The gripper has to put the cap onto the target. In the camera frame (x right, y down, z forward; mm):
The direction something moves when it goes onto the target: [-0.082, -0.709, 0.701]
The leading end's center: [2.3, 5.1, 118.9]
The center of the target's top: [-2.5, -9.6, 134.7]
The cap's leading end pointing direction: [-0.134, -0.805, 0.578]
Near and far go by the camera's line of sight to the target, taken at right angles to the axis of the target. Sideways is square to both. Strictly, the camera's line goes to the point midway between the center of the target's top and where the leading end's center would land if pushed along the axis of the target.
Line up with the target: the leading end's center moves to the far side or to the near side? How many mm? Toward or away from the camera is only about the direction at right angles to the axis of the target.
0.6 mm to the far side
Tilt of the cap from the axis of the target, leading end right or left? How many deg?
2° left
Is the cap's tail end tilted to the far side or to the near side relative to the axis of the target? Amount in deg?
9° to the far side
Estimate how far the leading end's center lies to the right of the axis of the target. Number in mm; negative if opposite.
3.1
